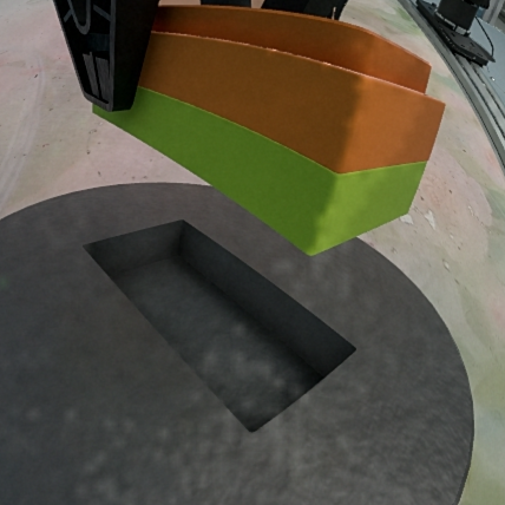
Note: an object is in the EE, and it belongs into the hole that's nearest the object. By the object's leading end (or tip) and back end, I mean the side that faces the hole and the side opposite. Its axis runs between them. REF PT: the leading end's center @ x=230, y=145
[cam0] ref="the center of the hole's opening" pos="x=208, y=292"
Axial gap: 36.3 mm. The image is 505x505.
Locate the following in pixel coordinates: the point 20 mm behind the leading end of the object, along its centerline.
x=244, y=41
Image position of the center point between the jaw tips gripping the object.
x=177, y=99
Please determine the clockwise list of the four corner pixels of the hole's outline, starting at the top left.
x=81, y=245, x=182, y=219, x=357, y=349, x=251, y=434
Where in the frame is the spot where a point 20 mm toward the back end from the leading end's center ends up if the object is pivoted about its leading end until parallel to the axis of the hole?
x=242, y=41
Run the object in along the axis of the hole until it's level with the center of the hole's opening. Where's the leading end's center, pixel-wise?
x=205, y=296
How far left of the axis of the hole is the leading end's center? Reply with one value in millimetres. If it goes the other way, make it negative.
0.4
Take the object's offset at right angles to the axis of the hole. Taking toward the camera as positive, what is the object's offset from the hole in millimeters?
1.8 mm
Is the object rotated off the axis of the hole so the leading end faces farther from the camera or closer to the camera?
Farther
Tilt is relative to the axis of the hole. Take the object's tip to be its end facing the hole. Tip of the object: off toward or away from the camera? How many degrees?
Away, 4°
